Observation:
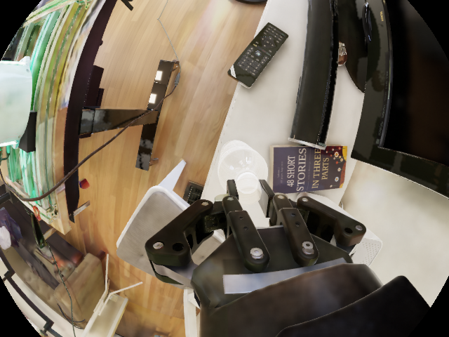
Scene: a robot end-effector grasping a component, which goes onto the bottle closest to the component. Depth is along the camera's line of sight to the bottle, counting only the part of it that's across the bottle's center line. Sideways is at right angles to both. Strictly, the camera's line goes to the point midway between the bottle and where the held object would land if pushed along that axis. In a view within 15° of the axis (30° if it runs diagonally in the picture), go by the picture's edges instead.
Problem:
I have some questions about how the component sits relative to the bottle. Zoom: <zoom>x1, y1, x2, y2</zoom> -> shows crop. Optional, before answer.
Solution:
<zoom>180, 130, 280, 230</zoom>
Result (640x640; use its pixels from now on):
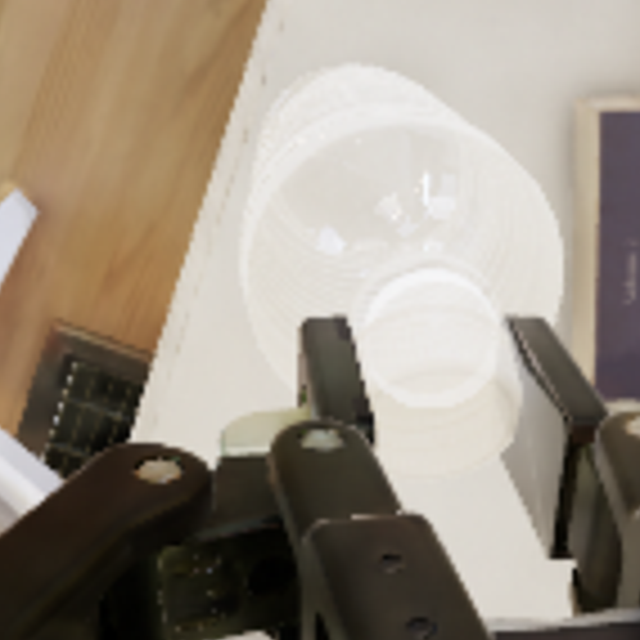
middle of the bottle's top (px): [434, 346]
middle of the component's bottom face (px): [424, 371]
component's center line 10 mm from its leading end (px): [434, 419]
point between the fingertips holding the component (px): [418, 375]
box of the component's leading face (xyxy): [333, 303, 514, 432]
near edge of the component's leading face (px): [395, 310]
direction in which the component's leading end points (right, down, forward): [-0.05, -0.62, 0.78]
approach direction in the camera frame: [0.00, -0.24, 0.97]
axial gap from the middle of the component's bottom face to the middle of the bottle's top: 8 mm
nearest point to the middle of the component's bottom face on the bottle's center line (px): [441, 364]
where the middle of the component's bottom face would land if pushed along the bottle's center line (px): [418, 353]
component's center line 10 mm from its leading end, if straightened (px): [433, 396]
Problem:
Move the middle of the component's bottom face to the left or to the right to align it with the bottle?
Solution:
right
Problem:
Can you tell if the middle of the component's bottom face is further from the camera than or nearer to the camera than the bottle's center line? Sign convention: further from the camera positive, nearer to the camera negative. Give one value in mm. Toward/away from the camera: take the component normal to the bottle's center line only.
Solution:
0
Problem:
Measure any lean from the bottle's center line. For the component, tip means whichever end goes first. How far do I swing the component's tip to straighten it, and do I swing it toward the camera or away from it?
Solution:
24°, away from the camera
